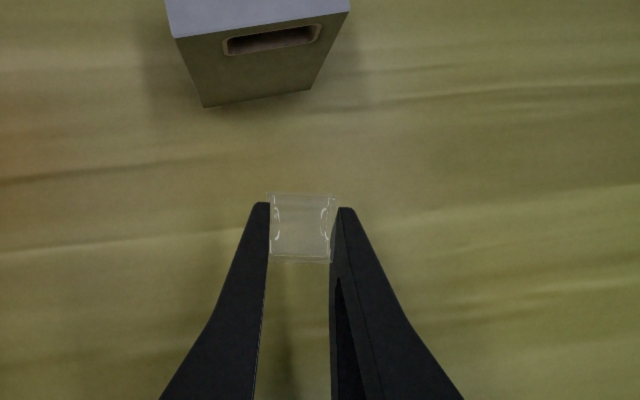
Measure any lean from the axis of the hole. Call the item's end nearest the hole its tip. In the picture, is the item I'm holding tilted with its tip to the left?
No
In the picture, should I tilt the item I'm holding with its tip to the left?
Yes
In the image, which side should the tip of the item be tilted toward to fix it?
Left
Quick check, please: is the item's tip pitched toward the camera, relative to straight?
Yes
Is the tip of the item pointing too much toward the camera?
Yes
